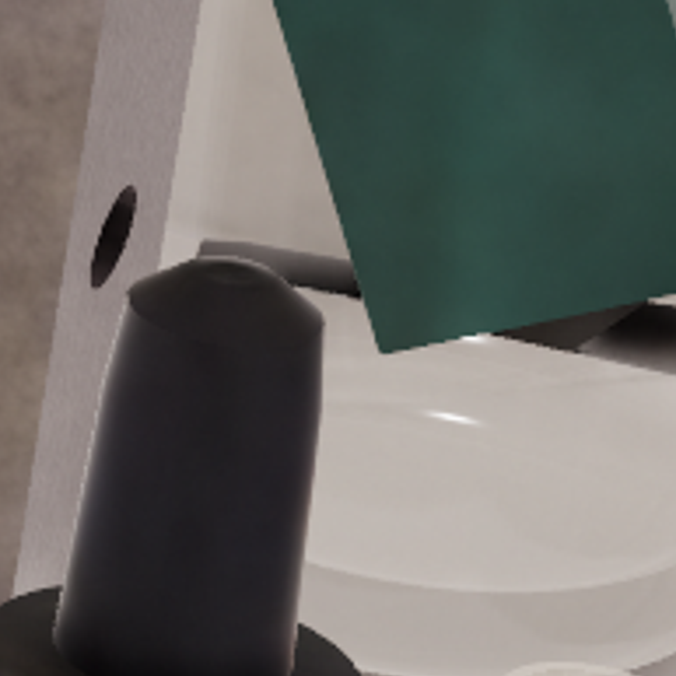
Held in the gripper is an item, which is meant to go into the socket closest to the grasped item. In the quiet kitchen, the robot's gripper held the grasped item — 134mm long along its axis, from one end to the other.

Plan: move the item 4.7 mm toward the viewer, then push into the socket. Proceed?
No. That move goes the wrong way. Tilt the item's tail end 2.5° toward the bottom of the picture and 6.3° toward the viewer, pivoting on its leading end. Move the item 4.7 mm away from the viewer. Then slide it straight in.
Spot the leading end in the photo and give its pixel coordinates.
[199, 250]
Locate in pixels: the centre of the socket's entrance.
[113, 236]
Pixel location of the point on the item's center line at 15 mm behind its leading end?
[424, 293]
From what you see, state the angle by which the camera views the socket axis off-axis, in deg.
78.0
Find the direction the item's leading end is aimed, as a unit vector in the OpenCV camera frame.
[-0.97, -0.18, 0.13]
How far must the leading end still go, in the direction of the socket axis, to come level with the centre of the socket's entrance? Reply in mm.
6.8 mm
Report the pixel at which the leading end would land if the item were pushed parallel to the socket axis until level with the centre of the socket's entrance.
[100, 227]
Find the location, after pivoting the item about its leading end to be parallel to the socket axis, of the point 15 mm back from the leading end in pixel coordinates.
[419, 302]
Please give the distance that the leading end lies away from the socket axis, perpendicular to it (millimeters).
4.7
